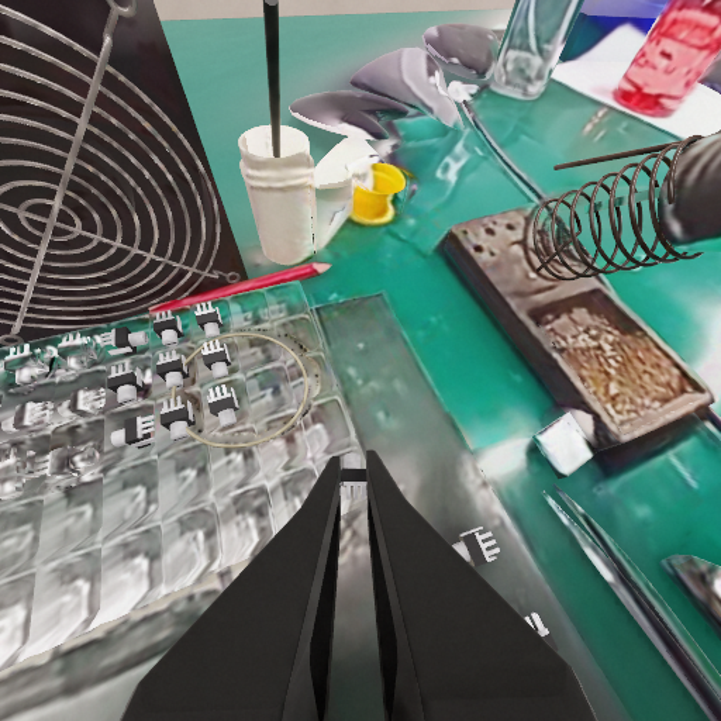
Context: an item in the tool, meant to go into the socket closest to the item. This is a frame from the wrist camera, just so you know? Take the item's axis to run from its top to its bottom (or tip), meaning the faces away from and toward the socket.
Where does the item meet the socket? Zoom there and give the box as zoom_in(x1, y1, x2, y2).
zoom_in(250, 420, 420, 590)
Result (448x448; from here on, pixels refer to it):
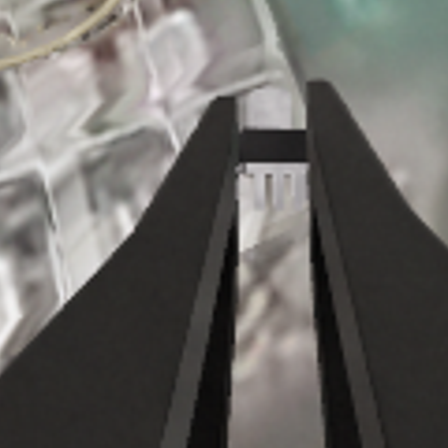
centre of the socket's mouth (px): [249, 147]
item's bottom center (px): [263, 159]
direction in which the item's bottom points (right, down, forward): [-0.25, 0.52, 0.82]
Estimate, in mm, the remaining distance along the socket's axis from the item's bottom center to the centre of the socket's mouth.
Can't tell exactly from nearly end-on: about 0 to 10 mm. A look from the side would help.
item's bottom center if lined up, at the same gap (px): [249, 144]
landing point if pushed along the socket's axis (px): [262, 162]
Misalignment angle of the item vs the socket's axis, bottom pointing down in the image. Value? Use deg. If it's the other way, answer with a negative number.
2
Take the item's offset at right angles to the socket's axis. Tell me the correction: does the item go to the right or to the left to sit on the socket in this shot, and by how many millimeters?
To the left, 2.0 millimeters
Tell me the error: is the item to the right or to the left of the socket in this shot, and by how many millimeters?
To the right, 2.0 millimeters
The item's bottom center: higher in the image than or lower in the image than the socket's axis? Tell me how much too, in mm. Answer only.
lower, 2.0 mm
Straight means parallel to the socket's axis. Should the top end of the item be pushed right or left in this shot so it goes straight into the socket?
Left.
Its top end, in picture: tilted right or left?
right
